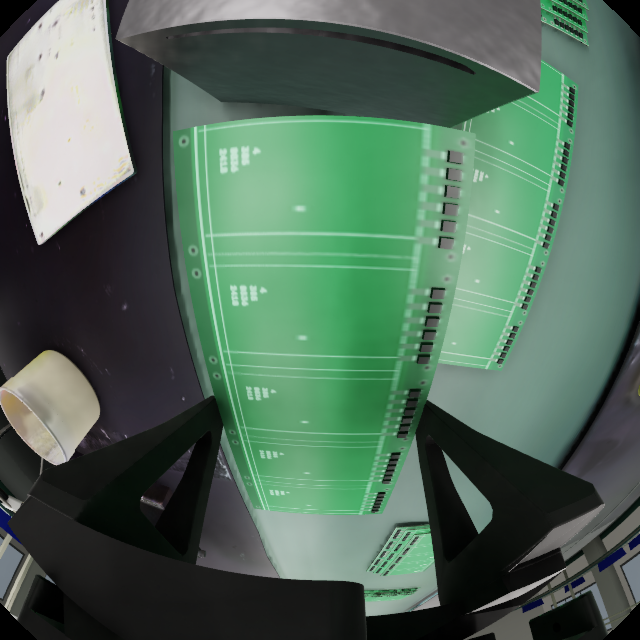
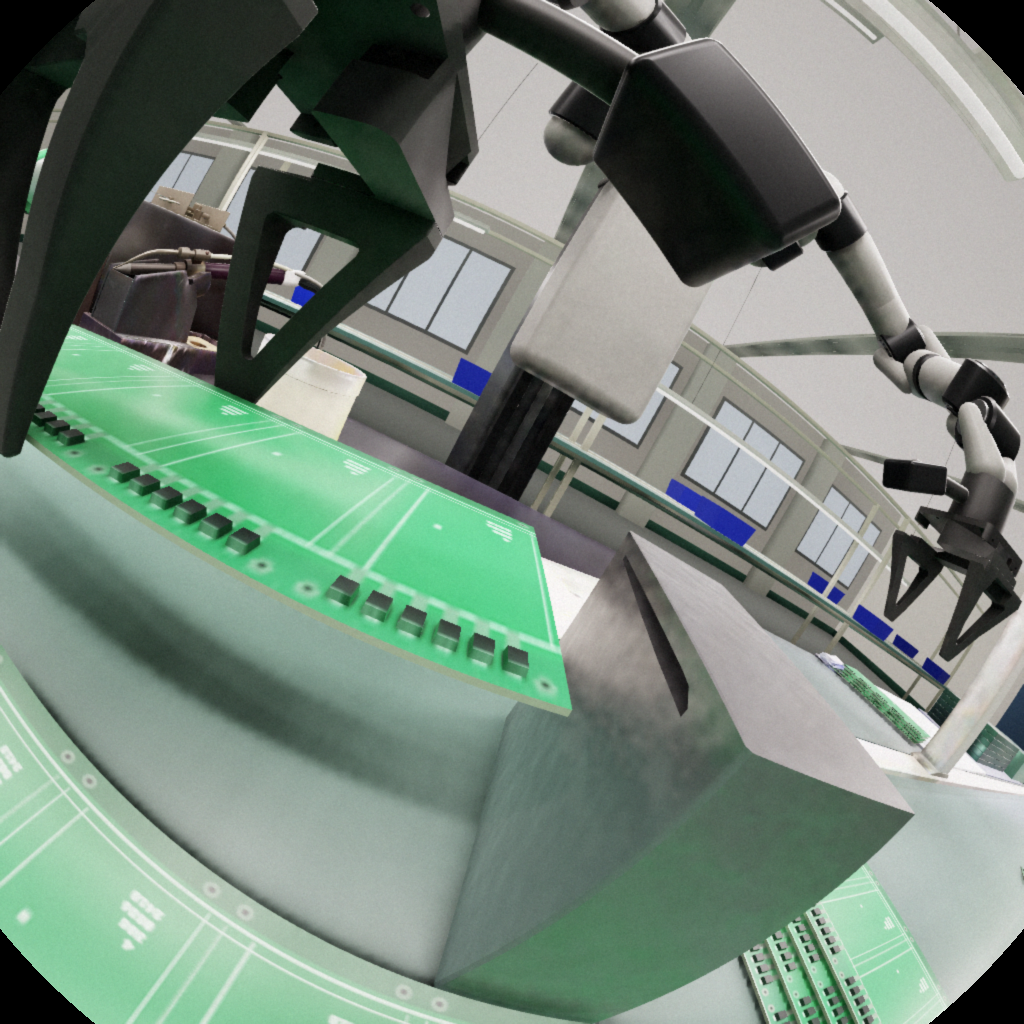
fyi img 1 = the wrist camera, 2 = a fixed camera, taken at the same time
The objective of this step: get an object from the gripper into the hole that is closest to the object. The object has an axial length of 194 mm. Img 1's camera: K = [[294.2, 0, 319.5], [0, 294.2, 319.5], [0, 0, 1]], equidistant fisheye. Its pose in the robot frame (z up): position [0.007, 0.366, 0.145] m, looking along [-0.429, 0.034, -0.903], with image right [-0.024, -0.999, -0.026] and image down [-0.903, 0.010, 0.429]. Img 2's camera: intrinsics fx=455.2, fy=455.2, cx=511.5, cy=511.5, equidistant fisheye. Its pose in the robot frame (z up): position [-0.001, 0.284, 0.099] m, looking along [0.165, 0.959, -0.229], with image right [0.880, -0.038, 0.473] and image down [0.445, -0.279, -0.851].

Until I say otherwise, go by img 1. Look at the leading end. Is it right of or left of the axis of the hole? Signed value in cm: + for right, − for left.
0.59
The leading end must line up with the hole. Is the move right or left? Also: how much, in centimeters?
left, 0.59 cm
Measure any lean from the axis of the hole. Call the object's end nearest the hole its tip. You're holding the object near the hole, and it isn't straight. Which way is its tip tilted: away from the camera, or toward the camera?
toward
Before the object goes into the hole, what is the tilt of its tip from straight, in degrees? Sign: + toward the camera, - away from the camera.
+2.7°
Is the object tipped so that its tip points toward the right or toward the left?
Its tip points toward the left.
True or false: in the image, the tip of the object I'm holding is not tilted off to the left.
False
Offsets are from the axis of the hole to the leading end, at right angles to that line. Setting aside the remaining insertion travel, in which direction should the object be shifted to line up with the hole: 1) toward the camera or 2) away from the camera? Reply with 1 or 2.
1
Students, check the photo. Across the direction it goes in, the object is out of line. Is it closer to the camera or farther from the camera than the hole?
Farther
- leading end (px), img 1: (321, 116)
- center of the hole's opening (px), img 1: (314, 33)
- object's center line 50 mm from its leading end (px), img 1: (319, 298)
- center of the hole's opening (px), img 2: (643, 607)
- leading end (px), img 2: (544, 584)
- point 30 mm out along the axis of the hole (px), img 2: (523, 540)
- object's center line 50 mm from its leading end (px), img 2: (317, 485)
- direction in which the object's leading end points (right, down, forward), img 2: [0.91, 0.40, 0.12]
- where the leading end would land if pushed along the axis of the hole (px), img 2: (635, 634)
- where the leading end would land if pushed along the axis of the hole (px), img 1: (337, 43)
